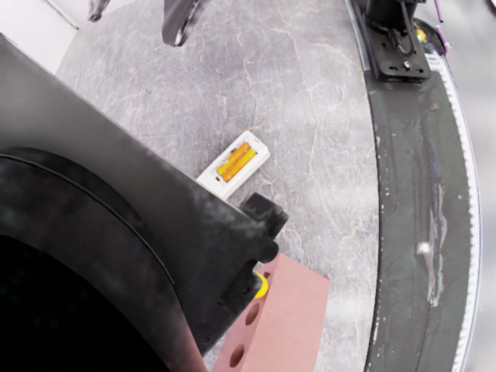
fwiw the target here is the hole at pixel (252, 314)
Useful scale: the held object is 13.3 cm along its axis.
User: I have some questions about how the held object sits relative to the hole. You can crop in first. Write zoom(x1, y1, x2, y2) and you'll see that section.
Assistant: zoom(230, 220, 340, 330)
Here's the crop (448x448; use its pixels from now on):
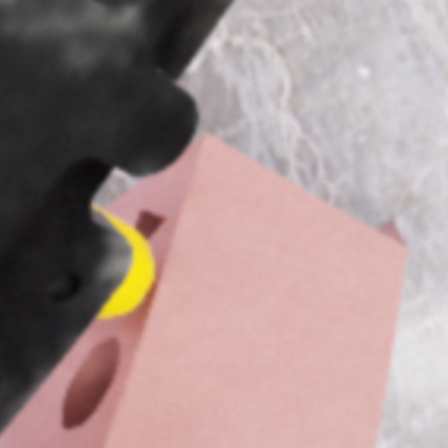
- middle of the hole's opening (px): (90, 383)
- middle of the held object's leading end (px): (137, 287)
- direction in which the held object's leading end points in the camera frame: [0.76, 0.59, 0.29]
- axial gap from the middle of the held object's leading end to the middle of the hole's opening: 2 mm
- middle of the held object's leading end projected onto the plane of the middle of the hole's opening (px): (145, 291)

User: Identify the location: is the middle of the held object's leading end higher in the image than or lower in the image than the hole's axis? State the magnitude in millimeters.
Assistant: 19 mm higher

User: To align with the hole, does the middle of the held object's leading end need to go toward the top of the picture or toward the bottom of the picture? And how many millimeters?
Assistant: 19 mm down

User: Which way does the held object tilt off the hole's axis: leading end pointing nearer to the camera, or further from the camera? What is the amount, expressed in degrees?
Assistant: 13° further
